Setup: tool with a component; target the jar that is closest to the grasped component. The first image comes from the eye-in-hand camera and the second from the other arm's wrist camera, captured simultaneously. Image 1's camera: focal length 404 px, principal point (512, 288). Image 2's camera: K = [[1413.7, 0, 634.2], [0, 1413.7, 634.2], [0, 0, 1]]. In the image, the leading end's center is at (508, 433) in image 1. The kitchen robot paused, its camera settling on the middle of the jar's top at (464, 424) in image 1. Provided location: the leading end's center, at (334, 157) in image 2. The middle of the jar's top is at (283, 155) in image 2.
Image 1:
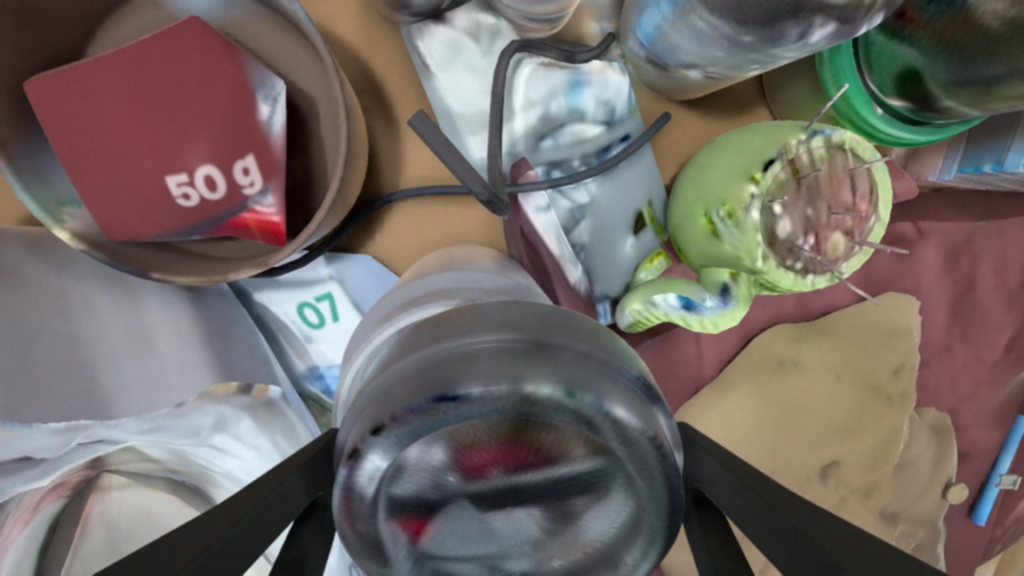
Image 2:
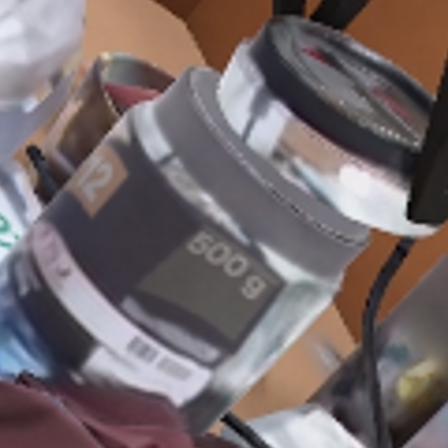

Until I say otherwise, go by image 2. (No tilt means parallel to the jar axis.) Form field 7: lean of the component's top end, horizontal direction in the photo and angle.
Left, 12°

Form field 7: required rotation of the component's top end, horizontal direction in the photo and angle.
Right, 12°

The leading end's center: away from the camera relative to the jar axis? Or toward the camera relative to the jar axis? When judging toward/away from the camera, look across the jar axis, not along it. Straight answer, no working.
Toward

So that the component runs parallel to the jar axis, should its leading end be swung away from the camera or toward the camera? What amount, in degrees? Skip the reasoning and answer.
Toward, 6°

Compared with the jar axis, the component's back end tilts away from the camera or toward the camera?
Toward

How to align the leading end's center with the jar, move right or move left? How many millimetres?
Left, 12.4 mm

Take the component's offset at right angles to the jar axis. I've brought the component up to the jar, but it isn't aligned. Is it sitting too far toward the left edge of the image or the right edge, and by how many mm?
The right edge, 12.4 mm

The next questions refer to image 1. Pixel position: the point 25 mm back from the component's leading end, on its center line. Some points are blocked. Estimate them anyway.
(509, 515)

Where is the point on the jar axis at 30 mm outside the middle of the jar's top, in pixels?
(462, 491)

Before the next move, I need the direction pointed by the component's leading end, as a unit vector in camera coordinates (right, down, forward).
[-0.01, -0.41, 0.91]

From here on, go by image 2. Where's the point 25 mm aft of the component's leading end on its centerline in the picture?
(368, 95)

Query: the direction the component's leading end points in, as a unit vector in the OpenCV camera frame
[-0.57, 0.67, 0.47]

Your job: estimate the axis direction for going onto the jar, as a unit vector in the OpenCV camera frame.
[-0.73, 0.61, 0.32]

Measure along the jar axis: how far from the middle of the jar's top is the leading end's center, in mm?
13.4 mm

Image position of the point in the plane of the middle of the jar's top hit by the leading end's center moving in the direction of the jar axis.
(308, 185)

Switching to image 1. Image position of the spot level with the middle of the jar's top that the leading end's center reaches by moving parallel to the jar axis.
(505, 409)

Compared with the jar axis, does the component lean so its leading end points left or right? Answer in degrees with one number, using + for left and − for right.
-5

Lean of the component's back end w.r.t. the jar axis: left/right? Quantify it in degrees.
Left, 5°

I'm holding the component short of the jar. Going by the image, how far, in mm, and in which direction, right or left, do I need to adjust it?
12.9 mm, left

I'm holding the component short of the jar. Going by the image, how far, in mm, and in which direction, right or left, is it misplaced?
12.9 mm, right
